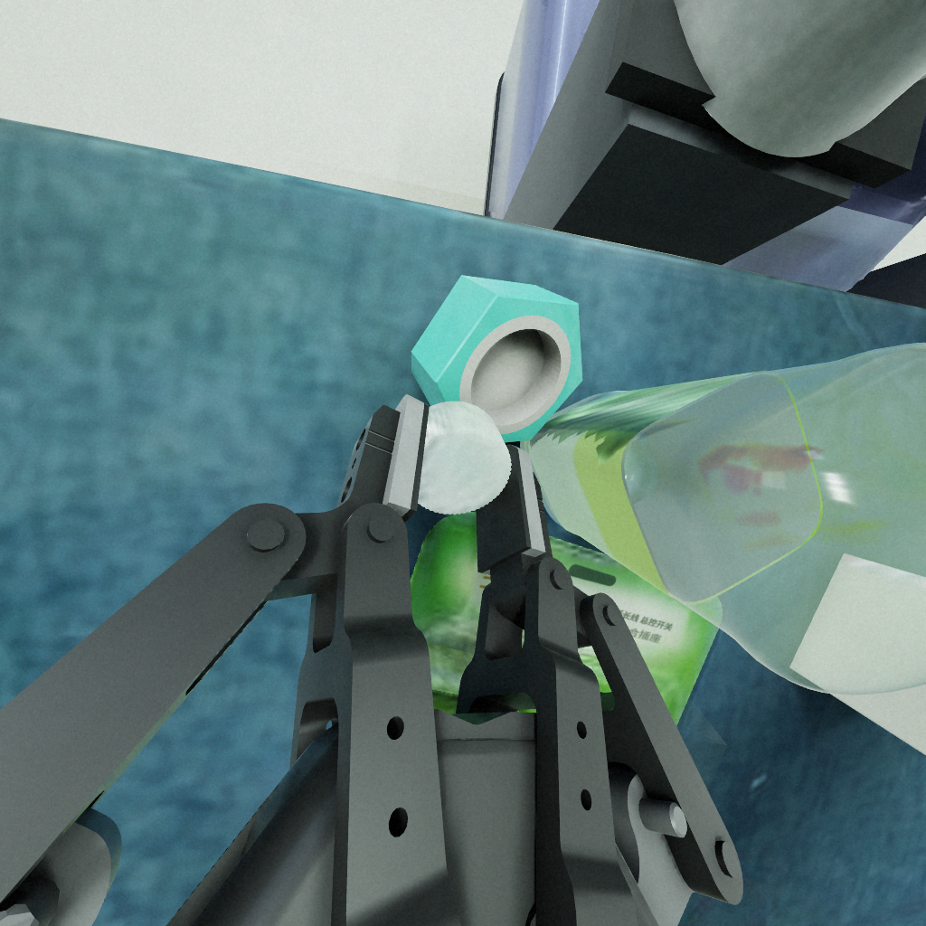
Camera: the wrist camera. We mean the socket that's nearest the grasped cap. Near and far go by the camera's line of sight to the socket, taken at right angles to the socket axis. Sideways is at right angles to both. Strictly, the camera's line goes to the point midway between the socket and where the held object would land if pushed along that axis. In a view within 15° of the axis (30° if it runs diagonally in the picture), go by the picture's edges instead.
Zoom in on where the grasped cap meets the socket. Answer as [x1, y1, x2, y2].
[180, 150, 620, 590]
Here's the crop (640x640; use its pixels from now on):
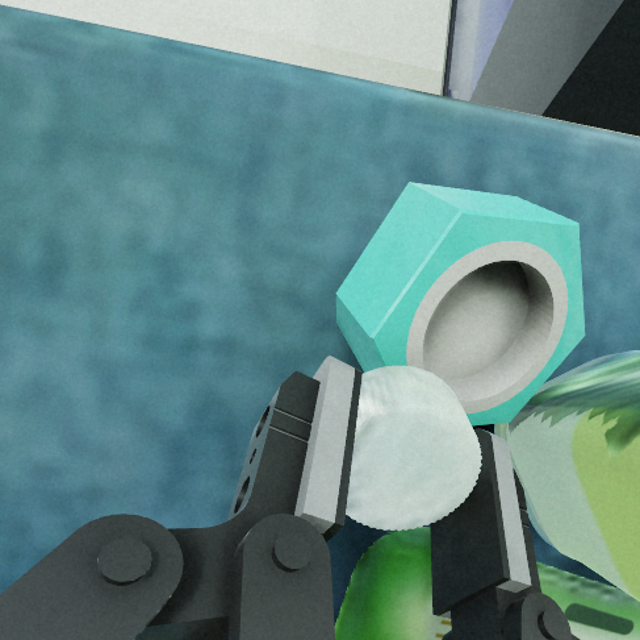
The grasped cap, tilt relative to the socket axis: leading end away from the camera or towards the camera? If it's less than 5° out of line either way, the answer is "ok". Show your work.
Leading end at (394, 429)
10 mm back along its center line: (400, 454)
If it were straight, that would be at (411, 455)
The difference has a component of 6.9 px towards the camera
At about 3.35 px/mm, that's 6.9 / 3.35 = 2.1 mm
Its tail end leans asin(2.1 / 10) = 12° that way, so its leading end points away from the camera
So: Away
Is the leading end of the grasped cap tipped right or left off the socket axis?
Right
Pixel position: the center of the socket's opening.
(490, 336)
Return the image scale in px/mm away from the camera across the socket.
3.3
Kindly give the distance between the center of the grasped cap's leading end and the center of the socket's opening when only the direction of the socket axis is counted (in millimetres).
5.0 mm
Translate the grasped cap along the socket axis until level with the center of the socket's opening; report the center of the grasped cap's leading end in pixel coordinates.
(386, 417)
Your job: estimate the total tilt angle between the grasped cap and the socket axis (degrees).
14°
